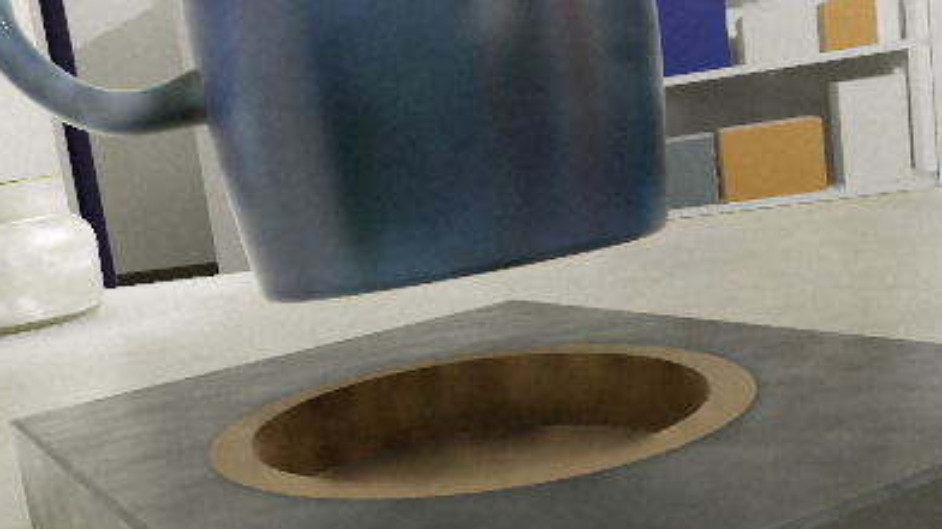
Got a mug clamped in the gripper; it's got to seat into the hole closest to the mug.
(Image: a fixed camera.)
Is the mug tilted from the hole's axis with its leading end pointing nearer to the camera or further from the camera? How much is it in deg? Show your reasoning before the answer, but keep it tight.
If it were straight, the mug would be seen about 83° from end-on
It's seen about 87° from end-on
Its top leans 87 - 83 = 4° further from the camera, so its leading end points nearer to the camera
Final answer: nearer, 4 degrees

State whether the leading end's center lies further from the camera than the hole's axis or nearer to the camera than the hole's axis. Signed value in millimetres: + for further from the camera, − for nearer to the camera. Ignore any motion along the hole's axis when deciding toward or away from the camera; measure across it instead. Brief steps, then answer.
Leading end at (462,266), hole at (474,406)
Gap along the axis ≈ 19.2 mm
Pushed straight in, it lands at (481,406)
Its miss has a component of 0.2 px nearer to the camera
Scale that way ≈ 1.81 px/mm
Offset = 0.2 / 1.81 = 0.1 mm
Final answer: -0.1

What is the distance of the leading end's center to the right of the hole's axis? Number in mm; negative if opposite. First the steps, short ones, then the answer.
Leading end at (462,266), hole at (474,406)
Gap along the axis ≈ 19.2 mm
Pushed straight in, it lands at (481,406)
Its miss has a component of 6.8 px to the right
Scale that way ≈ 7.4 px/mm
Offset = 6.8 / 7.4 = 0.9 mm
Final answer: 0.9

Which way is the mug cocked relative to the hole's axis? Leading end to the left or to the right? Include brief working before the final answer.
Leading end at (462,266)
30 mm back along its center line: (421,39)
If it were straight, that would be at (430,35)
The difference has a component of 9.6 px to the left
At about 7.79 px/mm, that's 9.6 / 7.79 = 1.2 mm
Its top leans asin(1.2 / 30) = 2° that way, so its leading end points to the right
Final answer: right

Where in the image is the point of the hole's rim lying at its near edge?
(483,475)

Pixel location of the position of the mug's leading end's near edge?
(463,278)

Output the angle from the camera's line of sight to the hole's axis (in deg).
76 degrees

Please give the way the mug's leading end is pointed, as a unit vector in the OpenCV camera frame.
[0.19, 0.98, 0.10]
